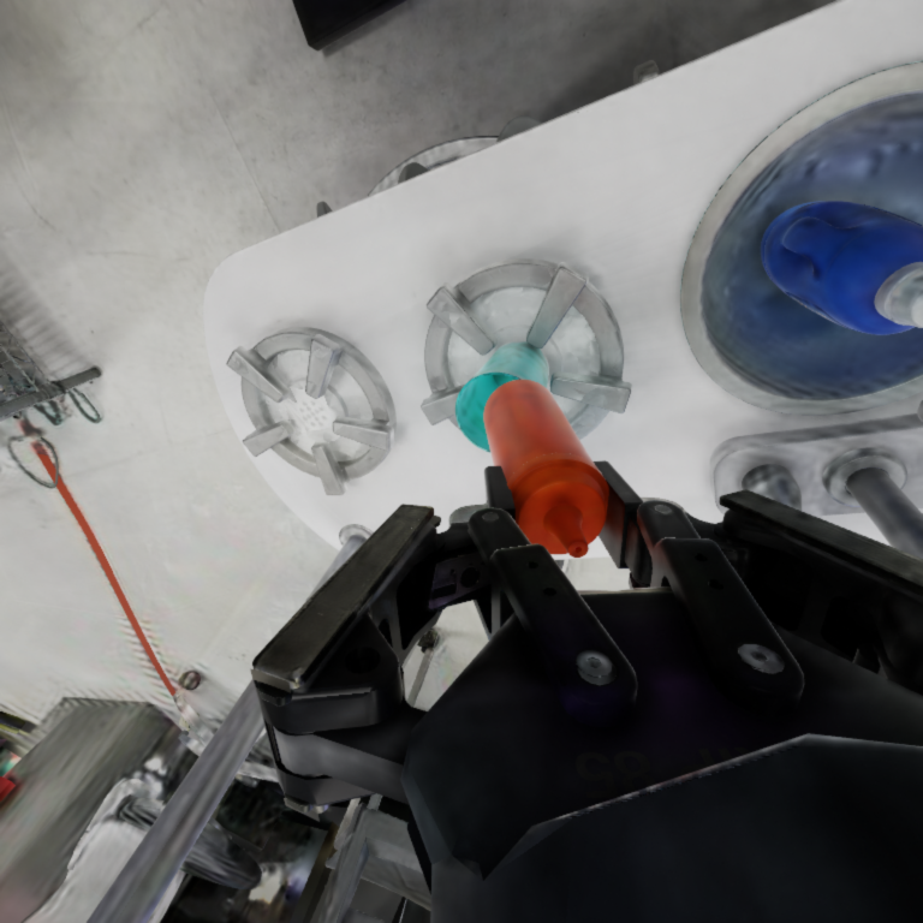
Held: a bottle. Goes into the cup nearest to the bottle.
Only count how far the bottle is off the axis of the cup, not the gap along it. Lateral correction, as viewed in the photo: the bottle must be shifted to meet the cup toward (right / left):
Left
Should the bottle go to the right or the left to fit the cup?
It should go to the left.
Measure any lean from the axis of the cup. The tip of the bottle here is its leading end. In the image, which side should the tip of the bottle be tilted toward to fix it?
Right
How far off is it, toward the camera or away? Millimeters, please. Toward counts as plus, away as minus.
+13.9 mm
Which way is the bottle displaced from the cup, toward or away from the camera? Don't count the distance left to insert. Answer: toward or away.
toward
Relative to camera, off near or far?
Near
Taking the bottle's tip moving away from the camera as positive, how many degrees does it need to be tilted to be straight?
-13°
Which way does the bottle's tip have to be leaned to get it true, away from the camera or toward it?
Toward
